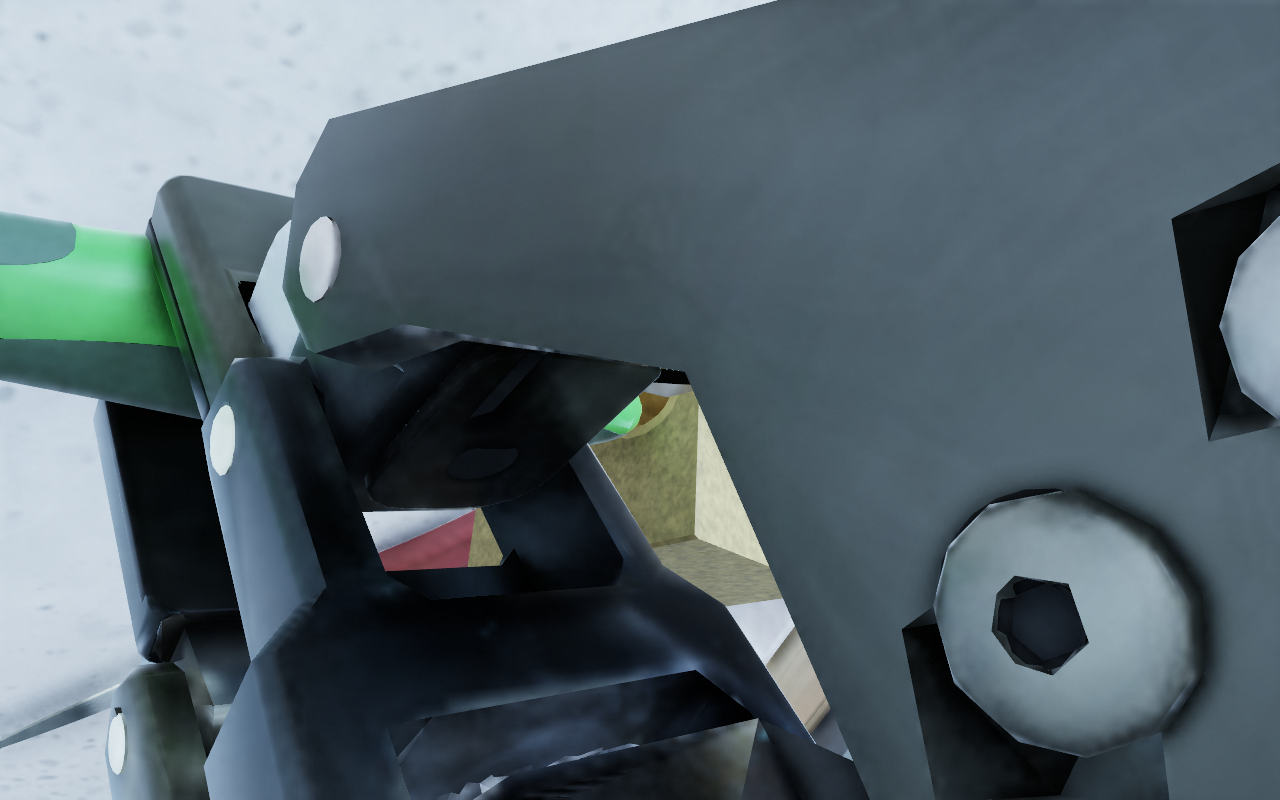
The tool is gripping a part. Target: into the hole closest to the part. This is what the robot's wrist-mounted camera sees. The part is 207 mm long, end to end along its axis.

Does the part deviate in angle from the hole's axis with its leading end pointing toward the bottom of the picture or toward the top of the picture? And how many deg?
12.4° up

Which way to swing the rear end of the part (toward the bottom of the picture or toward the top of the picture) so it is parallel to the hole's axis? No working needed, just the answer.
Up

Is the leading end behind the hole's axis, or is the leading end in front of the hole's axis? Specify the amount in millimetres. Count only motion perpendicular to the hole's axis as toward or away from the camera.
6 mm in front

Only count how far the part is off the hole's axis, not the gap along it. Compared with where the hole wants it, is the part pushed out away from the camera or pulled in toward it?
Pulled in

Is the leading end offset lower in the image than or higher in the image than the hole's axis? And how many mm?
5 mm lower

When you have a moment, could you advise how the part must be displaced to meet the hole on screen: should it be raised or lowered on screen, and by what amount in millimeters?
Raised, 5 mm

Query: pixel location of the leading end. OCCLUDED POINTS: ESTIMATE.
(635, 411)

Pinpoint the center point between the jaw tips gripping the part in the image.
(225, 312)

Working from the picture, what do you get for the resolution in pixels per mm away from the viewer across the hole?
3.8

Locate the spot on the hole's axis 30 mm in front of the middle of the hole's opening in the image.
(498, 307)

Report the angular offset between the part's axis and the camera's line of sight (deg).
49.0

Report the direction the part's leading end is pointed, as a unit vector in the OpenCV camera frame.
[0.74, 0.14, 0.66]

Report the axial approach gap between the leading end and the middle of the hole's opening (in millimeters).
3

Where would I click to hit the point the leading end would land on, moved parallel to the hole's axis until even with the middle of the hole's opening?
(648, 418)
